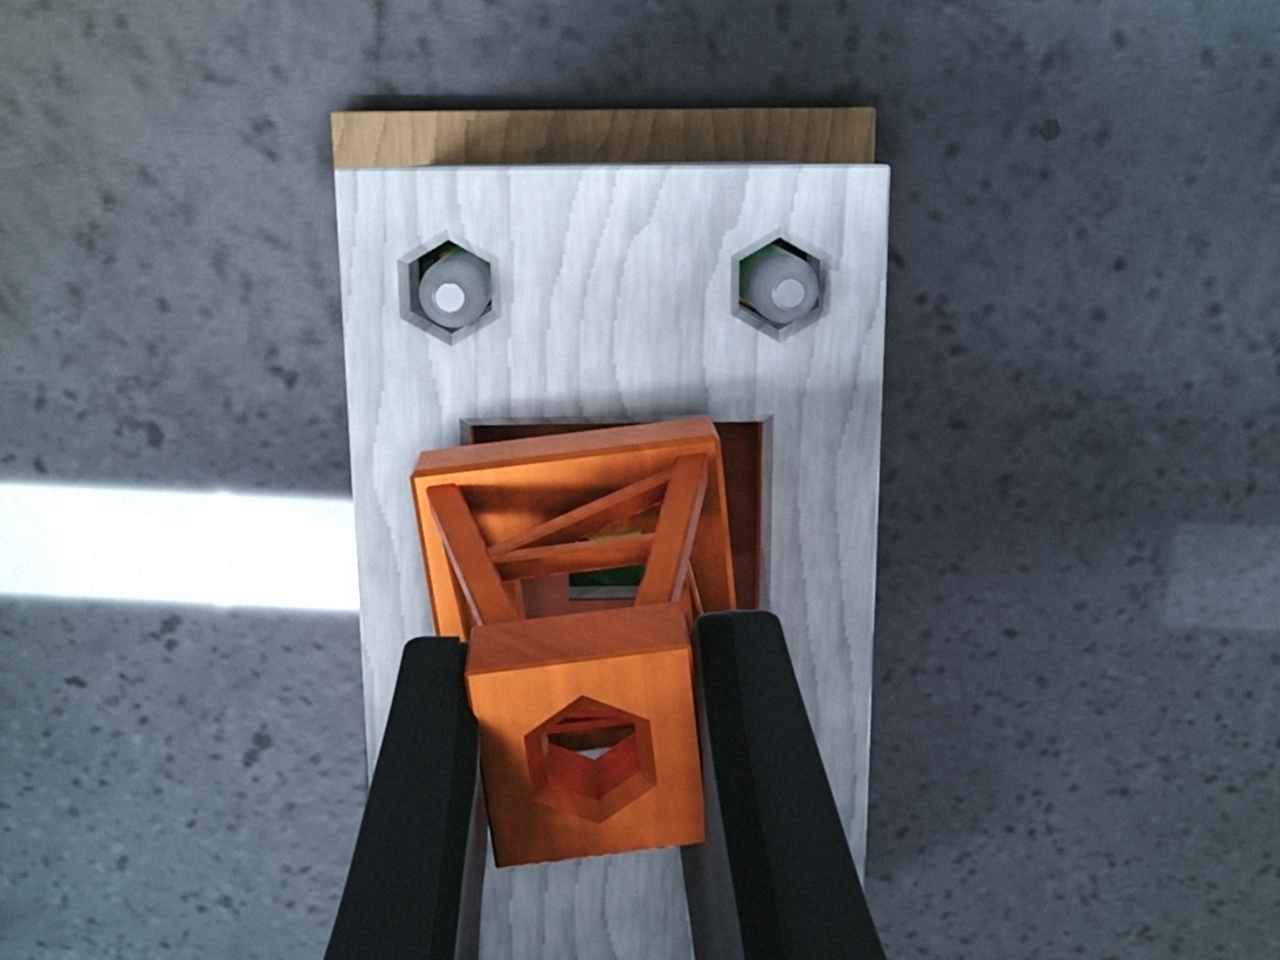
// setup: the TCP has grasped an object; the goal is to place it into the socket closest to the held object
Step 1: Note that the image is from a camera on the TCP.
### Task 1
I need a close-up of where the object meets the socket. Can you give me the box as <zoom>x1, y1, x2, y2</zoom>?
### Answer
<zoom>260, 180, 960, 880</zoom>
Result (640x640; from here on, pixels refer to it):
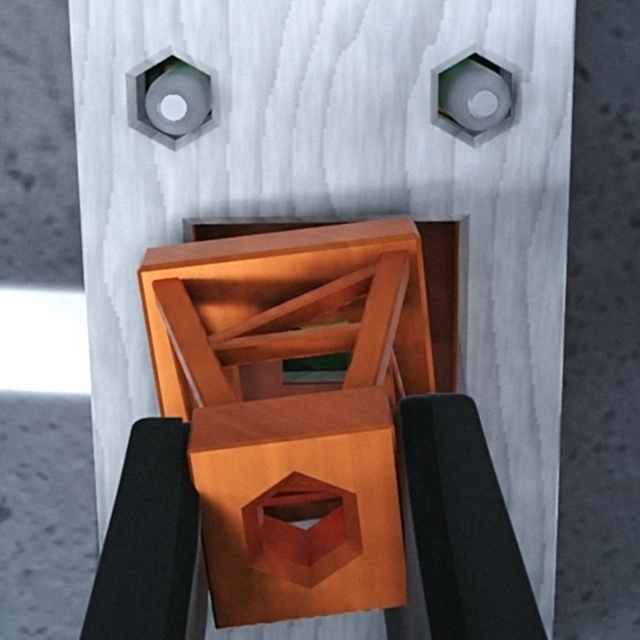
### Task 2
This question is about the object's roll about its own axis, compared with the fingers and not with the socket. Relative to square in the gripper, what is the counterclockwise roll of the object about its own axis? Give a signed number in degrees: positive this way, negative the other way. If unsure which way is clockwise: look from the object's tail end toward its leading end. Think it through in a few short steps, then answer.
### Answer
Across its leading end, its midline runs from [163, 372] to [424, 340]
Square in the fingers, that would run from [161, 358] to [425, 354]
So it's rolled about 7° counterclockwise
Answer: +7
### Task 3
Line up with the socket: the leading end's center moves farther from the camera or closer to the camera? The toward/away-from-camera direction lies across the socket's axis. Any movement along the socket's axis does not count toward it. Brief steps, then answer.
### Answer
Leading end at [294, 356], socket at [327, 353]
Gap along the axis ≈ 4.5 mm
Pushed straight in, it lands at [294, 345]
Its miss has a component of 9.4 px closer to the camera
Scale that way ≈ 8.15 px/mm
Offset = 9.4 / 8.15 = 1.2 mm
Answer: farther
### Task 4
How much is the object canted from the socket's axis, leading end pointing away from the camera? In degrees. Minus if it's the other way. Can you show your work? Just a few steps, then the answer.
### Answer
Leading end at [294, 356]
30 mm back along its center line: [299, 472]
If it were straight, that would be at [293, 454]
The difference has a component of 18.7 px farther from the camera
At about 10.27 px/mm, that's 18.7 / 10.27 = 1.8 mm
Its tail end leans asin(1.8 / 30) = 3° that way, so its leading end points closer to the camera
Answer: -3
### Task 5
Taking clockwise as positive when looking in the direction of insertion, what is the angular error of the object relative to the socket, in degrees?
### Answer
-6°
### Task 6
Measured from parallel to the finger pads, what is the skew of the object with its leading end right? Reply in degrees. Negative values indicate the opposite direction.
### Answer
0
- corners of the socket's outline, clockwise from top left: [186, 221], [465, 218], [461, 476], [196, 482]
